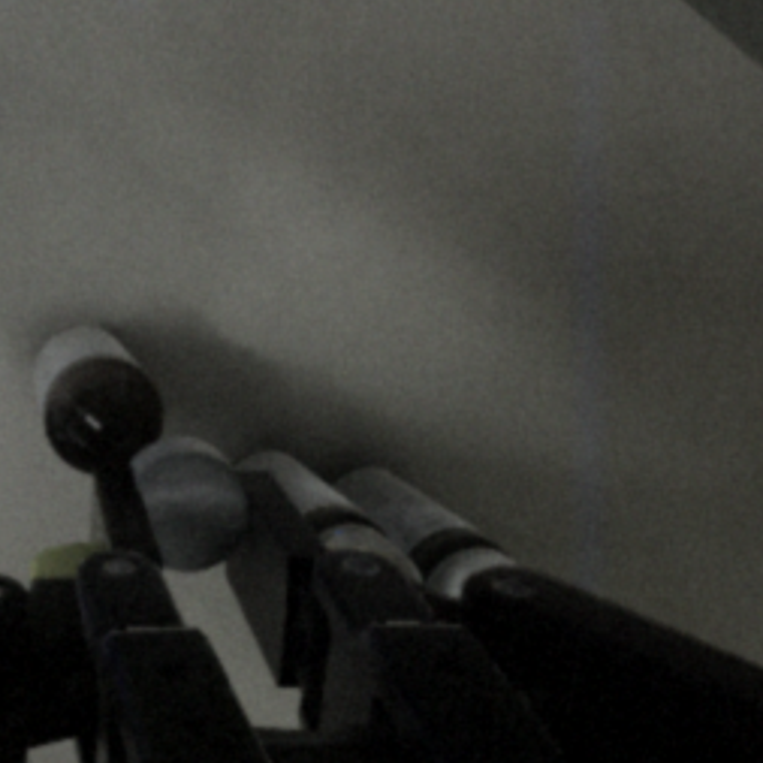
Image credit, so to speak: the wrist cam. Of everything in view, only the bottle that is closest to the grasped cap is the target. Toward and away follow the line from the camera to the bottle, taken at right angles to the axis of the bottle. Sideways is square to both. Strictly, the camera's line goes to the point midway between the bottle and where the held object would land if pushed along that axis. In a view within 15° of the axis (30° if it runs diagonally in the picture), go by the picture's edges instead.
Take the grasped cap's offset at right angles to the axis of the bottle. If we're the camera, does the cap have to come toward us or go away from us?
toward us
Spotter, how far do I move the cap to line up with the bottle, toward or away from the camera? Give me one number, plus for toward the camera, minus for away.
+15 mm
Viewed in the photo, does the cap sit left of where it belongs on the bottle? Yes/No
No
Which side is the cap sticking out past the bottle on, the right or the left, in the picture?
right
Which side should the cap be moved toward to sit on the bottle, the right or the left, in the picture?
left
